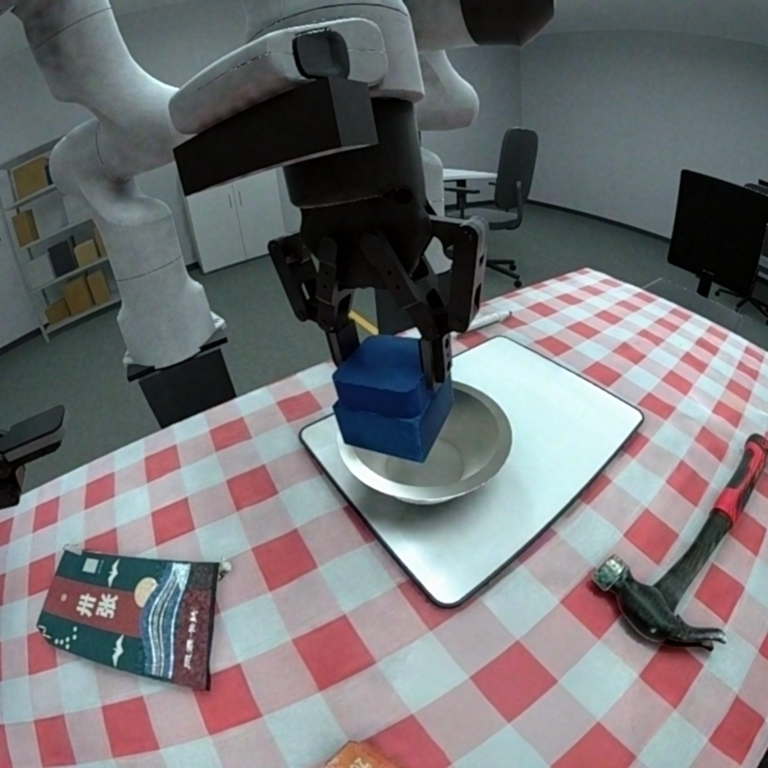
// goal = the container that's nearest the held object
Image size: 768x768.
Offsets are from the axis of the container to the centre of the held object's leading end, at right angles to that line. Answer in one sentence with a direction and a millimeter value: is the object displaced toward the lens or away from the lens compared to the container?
It is displaced 5.3 mm toward the lens.
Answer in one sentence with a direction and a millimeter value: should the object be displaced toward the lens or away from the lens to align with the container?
It should be displaced 5.3 mm away from the lens.
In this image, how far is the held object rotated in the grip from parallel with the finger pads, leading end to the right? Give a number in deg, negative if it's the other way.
-0.7
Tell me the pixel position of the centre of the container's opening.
[424, 428]
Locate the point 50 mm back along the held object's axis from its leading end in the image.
[390, 369]
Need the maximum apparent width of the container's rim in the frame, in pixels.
148 px
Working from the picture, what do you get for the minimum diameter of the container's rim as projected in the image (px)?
102 px
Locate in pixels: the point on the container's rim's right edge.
[497, 425]
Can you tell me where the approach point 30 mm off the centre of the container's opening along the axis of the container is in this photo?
[424, 397]
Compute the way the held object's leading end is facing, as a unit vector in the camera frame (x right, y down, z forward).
[0.17, 0.80, 0.58]
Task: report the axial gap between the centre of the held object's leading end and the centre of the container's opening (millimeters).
9.1 mm
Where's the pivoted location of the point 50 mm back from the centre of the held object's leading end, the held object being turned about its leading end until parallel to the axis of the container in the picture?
[397, 369]
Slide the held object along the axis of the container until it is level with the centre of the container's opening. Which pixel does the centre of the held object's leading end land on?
[400, 433]
